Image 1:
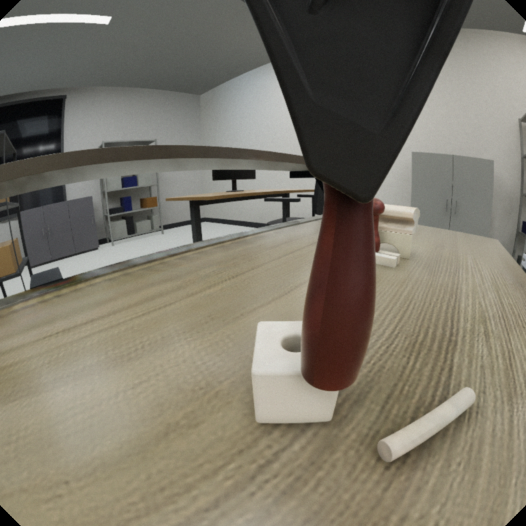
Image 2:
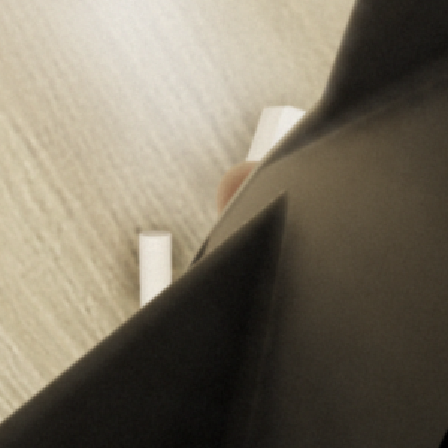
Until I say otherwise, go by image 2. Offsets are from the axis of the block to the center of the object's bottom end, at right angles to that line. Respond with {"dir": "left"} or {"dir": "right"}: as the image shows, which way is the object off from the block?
{"dir": "left"}
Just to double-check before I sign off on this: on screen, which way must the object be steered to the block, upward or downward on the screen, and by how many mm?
Upward, 4 mm
